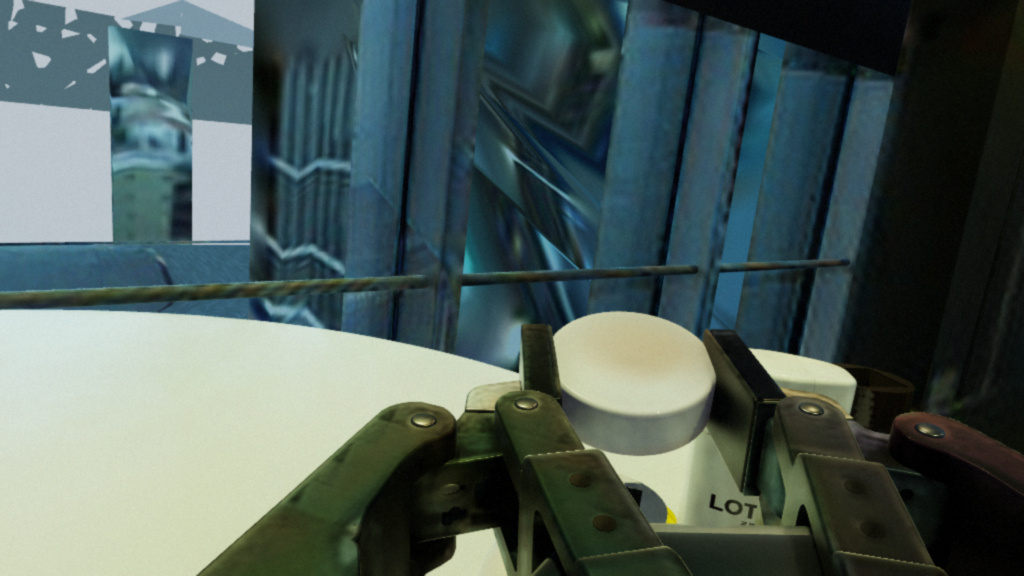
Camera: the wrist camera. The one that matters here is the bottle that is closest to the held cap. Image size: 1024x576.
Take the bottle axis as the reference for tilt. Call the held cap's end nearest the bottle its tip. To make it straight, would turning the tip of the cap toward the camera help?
Yes
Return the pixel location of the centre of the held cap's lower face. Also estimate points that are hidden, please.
[625, 397]
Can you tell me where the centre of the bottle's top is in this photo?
[597, 499]
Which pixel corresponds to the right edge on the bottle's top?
[668, 512]
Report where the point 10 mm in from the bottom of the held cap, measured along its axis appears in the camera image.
[629, 364]
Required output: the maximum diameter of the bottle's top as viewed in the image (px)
140
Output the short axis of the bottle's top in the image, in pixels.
67
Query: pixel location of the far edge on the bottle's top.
[602, 469]
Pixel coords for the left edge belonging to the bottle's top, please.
[529, 487]
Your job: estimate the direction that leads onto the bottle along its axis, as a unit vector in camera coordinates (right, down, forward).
[-0.09, 0.98, 0.20]
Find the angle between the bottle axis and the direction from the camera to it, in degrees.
62
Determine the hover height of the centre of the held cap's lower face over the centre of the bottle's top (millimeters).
27.7
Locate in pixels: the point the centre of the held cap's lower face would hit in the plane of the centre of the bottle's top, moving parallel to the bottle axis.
[611, 501]
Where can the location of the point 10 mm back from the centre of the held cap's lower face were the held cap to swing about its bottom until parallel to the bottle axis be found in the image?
[630, 357]
